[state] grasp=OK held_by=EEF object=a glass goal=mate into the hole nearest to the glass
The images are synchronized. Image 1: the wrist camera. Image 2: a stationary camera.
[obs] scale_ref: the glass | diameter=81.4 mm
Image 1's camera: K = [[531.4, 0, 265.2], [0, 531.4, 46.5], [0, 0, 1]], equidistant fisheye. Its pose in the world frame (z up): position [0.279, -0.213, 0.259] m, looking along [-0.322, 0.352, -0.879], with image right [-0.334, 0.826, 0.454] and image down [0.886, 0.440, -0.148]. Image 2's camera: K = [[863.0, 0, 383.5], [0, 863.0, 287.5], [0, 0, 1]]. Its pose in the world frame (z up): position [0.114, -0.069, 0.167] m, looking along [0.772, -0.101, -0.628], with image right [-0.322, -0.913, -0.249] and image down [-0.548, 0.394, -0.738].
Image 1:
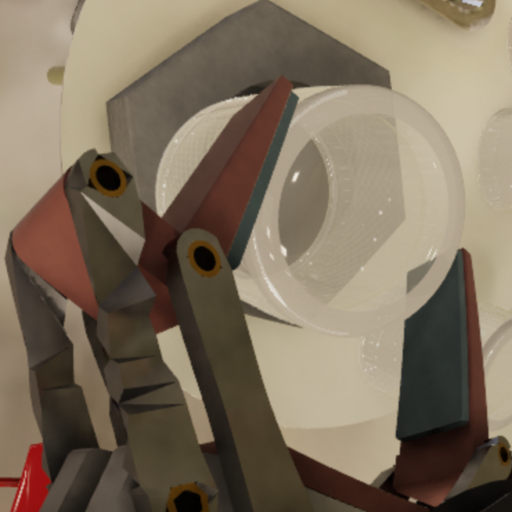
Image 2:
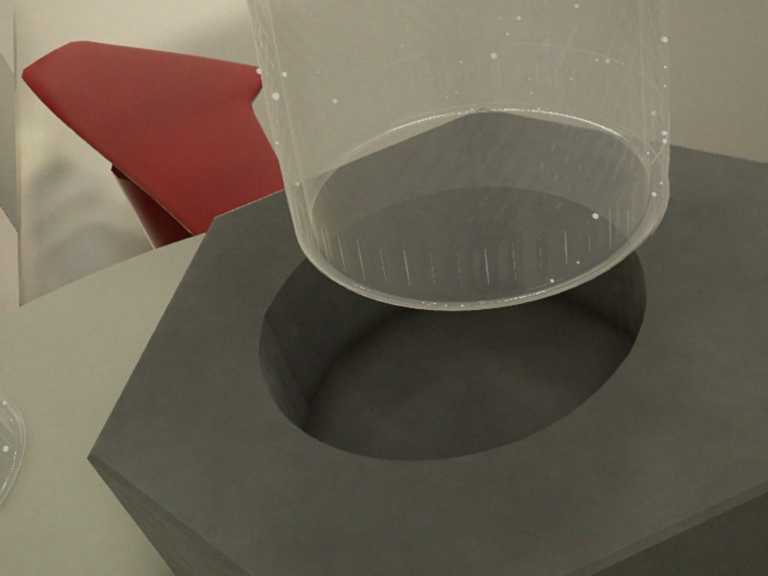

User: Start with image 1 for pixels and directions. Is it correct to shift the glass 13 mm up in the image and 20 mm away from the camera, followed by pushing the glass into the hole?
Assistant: No. Tilt the glass's tail end 6° away from the camera, pivoting on its leading end. Then make that move, and guide it straight in.
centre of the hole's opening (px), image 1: (285, 169)
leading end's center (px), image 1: (250, 193)
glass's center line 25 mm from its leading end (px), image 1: (273, 198)
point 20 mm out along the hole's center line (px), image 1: (308, 171)
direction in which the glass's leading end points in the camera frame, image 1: [-0.37, 0.19, 0.91]
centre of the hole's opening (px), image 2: (442, 302)
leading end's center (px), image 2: (475, 193)
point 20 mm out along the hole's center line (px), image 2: (422, 228)
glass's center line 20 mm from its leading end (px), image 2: (466, 112)
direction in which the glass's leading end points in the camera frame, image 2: [0.16, 0.77, 0.61]
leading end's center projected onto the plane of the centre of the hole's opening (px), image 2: (484, 231)
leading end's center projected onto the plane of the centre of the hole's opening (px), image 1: (240, 191)
